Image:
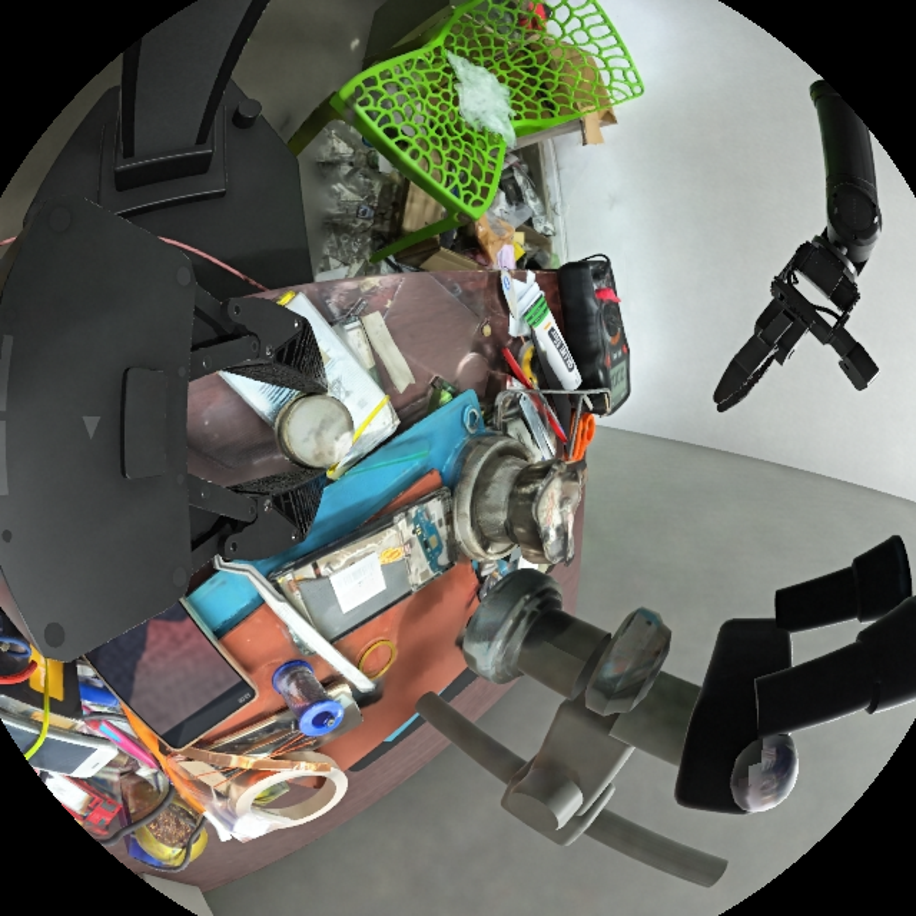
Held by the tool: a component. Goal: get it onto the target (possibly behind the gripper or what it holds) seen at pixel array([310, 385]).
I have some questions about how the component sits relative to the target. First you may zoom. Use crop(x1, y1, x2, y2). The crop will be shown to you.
crop(50, 170, 540, 660)
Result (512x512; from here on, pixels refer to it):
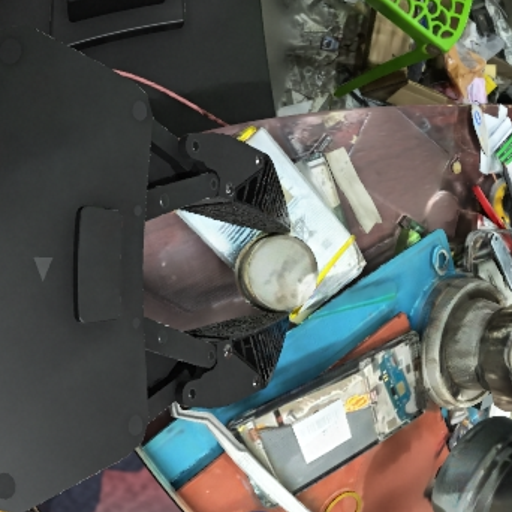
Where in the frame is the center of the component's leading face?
[272, 272]
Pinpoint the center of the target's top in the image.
[272, 224]
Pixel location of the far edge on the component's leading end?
[306, 280]
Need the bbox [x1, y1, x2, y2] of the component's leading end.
[234, 233, 307, 311]
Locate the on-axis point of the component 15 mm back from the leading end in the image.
[280, 272]
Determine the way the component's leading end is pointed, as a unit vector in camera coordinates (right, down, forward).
[-0.64, -0.06, 0.77]
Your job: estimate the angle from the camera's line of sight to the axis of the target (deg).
22
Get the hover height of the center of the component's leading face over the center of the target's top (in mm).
12.2
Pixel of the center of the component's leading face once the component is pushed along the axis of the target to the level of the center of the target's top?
[264, 269]
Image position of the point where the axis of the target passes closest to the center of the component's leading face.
[280, 225]
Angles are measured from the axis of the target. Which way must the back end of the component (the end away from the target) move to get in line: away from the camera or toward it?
Away from the camera
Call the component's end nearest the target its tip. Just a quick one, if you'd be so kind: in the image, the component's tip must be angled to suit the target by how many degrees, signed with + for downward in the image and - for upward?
-7°
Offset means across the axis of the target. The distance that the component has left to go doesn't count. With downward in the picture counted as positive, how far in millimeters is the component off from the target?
+25.6 mm
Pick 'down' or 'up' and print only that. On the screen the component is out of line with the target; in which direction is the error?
down
